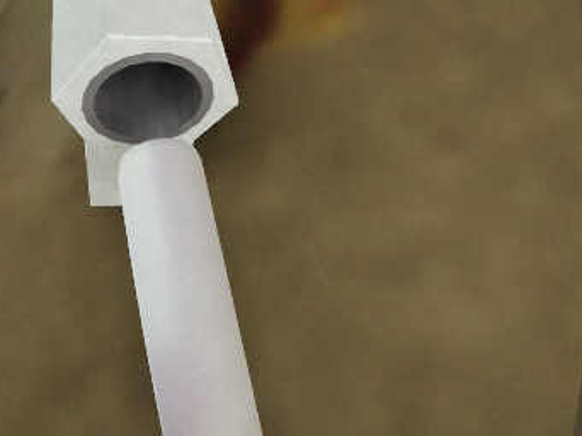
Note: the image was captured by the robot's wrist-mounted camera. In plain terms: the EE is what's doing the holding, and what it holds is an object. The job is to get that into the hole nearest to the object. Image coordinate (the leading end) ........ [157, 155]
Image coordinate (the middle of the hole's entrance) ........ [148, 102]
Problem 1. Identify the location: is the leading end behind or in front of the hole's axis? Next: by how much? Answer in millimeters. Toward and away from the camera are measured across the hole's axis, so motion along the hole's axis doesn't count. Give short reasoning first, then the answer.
Leading end at [157, 155], hole at [148, 102]
Gap along the axis ≈ 11.1 mm
Pushed straight in, it lands at [148, 99]
Its miss has a component of 2.8 px toward the viewer
Scale that way ≈ 4.4 px/mm
Offset = 2.8 / 4.4 = 0.6 mm
So: In front, 0.6 mm
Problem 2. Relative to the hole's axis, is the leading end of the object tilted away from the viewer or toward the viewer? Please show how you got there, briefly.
If it were straight, the object would be seen about 53° from end-on
It's seen about 58° from end-on
Its tail end leans 58 - 53 = 5° away from the viewer, so its leading end points toward the viewer
So: Toward
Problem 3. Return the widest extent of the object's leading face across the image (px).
79 px
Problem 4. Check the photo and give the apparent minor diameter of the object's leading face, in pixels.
43 px
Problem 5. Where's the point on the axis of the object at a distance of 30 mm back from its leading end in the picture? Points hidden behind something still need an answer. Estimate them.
[198, 364]
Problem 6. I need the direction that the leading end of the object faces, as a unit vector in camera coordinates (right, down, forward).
[-0.21, -0.90, 0.37]
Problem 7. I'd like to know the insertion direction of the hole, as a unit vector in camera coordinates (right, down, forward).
[-0.18, -0.87, 0.46]
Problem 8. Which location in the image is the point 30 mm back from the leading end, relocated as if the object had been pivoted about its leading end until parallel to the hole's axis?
[191, 360]
